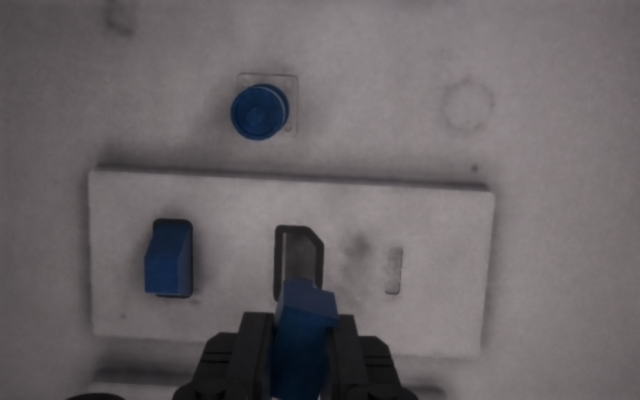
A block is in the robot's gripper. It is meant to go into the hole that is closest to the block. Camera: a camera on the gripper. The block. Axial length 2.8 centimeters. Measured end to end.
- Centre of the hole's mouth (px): (298, 265)
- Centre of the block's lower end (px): (298, 311)
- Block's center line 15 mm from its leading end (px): (298, 334)
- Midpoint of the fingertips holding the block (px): (297, 366)
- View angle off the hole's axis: 18°
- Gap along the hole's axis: 27.5 mm
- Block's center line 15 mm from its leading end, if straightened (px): (294, 334)
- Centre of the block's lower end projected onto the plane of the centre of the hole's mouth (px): (305, 277)

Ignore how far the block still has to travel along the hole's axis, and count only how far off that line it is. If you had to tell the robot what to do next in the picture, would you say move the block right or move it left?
I'd say move it left.

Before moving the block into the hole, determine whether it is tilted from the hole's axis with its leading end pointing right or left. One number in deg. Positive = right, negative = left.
-4

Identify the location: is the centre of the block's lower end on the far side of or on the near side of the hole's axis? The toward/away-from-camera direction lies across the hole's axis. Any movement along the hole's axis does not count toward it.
Far side

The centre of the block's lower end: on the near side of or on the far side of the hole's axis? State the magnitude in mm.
3.1 mm to the far side
